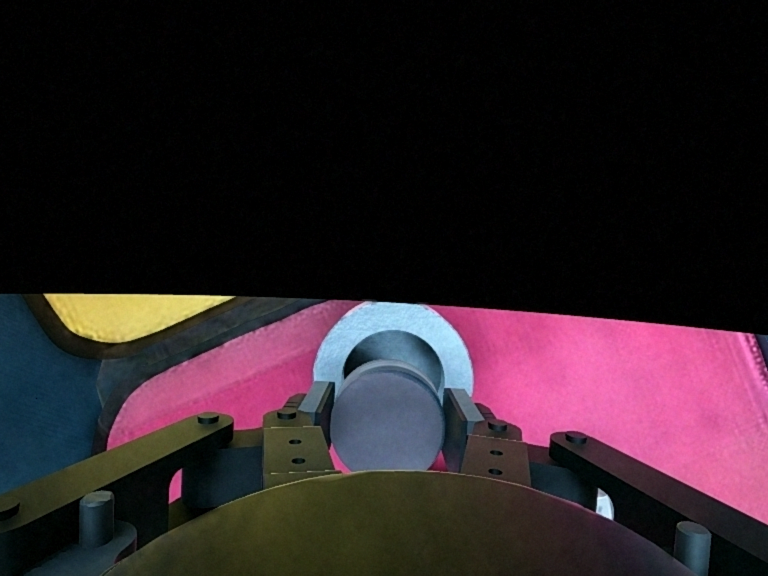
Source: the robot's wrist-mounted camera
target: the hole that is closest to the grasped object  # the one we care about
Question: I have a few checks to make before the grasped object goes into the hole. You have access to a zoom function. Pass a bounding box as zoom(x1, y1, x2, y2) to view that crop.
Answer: zoom(270, 286, 560, 576)
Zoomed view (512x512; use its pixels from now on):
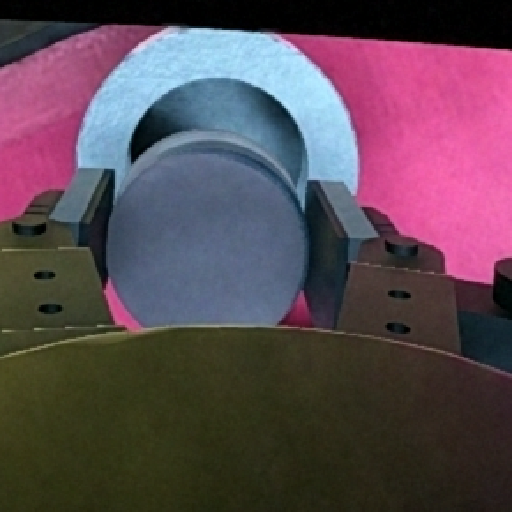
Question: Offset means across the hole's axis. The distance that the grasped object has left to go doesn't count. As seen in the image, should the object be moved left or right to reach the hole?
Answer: Right
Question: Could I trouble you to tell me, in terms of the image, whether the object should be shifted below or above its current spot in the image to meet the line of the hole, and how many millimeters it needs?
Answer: Above, 8.4 mm
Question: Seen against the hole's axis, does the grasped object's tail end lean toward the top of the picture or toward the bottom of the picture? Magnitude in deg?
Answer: 0°
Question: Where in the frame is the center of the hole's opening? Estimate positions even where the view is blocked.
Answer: (217, 168)
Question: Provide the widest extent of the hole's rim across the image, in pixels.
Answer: 183 px
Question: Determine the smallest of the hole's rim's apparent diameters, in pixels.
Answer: 180 px
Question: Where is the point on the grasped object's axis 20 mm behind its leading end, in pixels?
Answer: (207, 252)
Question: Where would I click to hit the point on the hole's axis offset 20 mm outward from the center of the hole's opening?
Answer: (218, 192)
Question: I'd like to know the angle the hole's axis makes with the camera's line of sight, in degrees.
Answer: 14°
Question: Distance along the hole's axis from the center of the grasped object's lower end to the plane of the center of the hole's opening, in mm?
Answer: Hard to tell from nearly end-on: probably 0 to 15 mm. A look from the side would settle it.
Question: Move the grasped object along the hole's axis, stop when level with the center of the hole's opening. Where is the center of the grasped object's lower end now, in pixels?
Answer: (207, 205)
